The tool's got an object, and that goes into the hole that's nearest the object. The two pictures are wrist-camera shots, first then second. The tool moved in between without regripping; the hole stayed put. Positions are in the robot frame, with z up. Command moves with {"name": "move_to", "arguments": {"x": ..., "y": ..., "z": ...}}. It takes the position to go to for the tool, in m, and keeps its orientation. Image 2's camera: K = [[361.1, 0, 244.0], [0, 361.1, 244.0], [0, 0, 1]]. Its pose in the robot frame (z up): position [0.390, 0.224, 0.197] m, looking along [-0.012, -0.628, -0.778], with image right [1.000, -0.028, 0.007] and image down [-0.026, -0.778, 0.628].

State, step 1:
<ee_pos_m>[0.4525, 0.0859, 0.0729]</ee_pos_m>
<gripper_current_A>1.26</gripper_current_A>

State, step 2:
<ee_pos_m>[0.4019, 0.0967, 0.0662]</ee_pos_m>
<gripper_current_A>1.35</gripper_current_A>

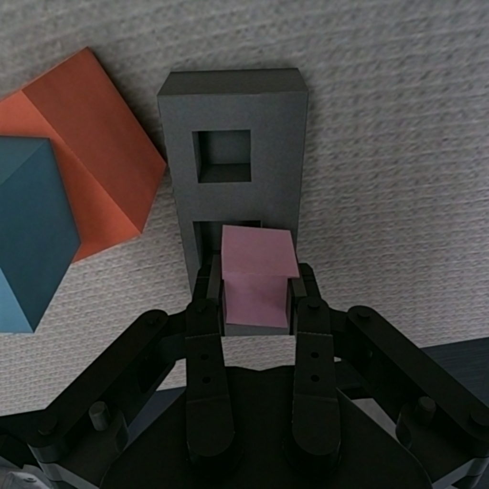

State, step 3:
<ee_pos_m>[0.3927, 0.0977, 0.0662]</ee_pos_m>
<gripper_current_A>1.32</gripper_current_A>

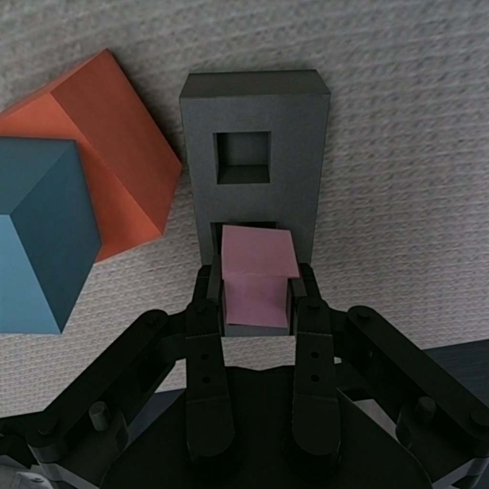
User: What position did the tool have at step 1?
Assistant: [0.4525, 0.0859, 0.0729]
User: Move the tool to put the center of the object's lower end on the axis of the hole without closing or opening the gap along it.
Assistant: {"name": "move_to", "arguments": {"x": 0.3884, "y": 0.0950, "z": 0.0662}}
